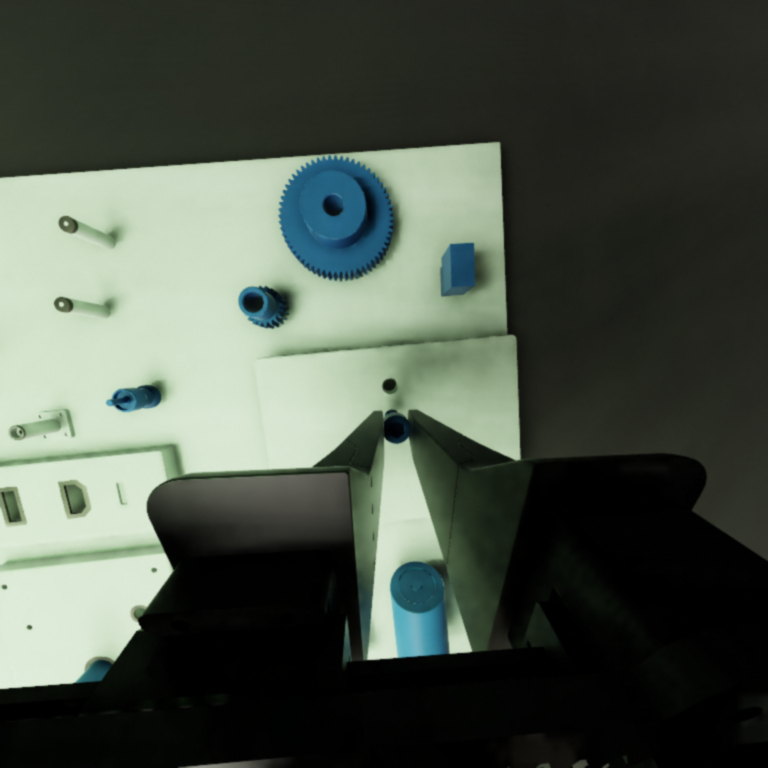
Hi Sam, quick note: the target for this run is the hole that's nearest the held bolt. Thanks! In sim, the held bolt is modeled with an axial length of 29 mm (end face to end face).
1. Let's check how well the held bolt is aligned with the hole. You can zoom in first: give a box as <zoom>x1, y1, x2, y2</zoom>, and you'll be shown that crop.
<zoom>350, 350, 470, 470</zoom>
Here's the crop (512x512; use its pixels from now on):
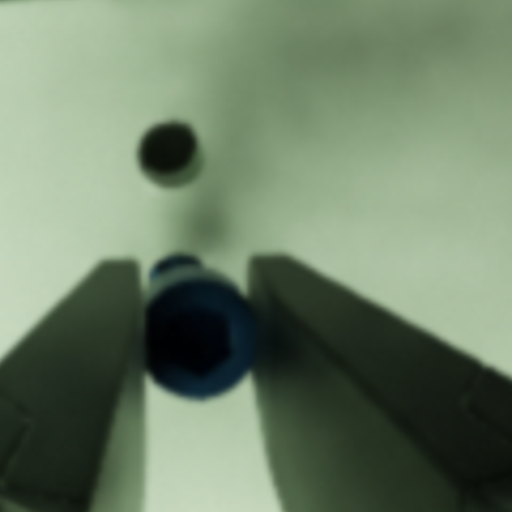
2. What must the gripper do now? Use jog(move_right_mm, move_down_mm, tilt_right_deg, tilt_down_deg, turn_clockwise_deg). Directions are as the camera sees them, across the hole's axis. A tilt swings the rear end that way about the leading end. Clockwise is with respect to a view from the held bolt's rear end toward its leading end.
jog(-0.5, -16.3, 0, 2, 0)
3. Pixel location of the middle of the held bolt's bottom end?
(178, 283)
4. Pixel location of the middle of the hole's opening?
(171, 154)
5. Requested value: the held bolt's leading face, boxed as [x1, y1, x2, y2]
[147, 252, 209, 314]
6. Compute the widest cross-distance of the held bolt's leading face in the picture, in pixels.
63 px
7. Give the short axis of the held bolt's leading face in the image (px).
61 px
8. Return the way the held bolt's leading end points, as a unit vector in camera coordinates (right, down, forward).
[-0.03, -0.07, 1.00]
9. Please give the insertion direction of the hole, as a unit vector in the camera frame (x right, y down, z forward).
[-0.03, -0.10, 0.99]
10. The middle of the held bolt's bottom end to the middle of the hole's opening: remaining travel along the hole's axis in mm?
Can't tell exactly from nearly end-on: probably 2 to 17 mm. A side view would help.
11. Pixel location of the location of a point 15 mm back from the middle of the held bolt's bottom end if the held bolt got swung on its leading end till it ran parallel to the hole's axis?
(187, 314)
